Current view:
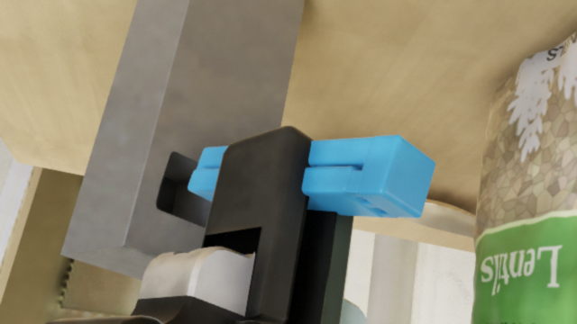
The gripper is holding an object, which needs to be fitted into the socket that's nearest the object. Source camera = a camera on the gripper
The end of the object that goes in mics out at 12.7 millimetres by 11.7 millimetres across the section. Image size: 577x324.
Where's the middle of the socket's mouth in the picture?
(189, 189)

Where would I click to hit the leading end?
(212, 177)

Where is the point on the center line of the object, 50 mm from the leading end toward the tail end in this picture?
(368, 182)

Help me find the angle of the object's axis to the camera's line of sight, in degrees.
35°

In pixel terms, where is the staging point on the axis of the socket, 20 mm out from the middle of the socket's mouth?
(239, 178)

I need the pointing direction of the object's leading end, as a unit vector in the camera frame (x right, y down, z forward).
[-0.66, 0.00, 0.75]

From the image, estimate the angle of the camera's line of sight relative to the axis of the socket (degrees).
36°

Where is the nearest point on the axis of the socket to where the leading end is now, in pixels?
(220, 182)

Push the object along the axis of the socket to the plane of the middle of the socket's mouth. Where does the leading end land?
(181, 185)

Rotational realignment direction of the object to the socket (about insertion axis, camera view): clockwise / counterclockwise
counterclockwise

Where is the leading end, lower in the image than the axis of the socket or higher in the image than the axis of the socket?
Higher

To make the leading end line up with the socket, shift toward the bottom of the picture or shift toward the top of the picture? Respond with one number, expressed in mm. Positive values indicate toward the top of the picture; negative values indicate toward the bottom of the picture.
-2

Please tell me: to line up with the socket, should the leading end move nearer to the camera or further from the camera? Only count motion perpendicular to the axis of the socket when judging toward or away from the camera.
Further

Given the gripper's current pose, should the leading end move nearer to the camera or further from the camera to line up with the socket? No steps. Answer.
Further

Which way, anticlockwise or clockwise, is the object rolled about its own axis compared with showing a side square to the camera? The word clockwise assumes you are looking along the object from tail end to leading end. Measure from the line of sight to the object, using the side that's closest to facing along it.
Clockwise

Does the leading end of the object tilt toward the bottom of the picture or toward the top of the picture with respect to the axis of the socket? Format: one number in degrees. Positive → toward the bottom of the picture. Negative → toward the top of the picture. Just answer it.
-9

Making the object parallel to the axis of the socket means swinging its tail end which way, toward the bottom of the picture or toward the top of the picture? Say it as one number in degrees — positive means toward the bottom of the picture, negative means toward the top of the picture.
-9

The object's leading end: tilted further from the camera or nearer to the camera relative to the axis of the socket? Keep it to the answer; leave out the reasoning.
Further

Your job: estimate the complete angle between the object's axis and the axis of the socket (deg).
10°
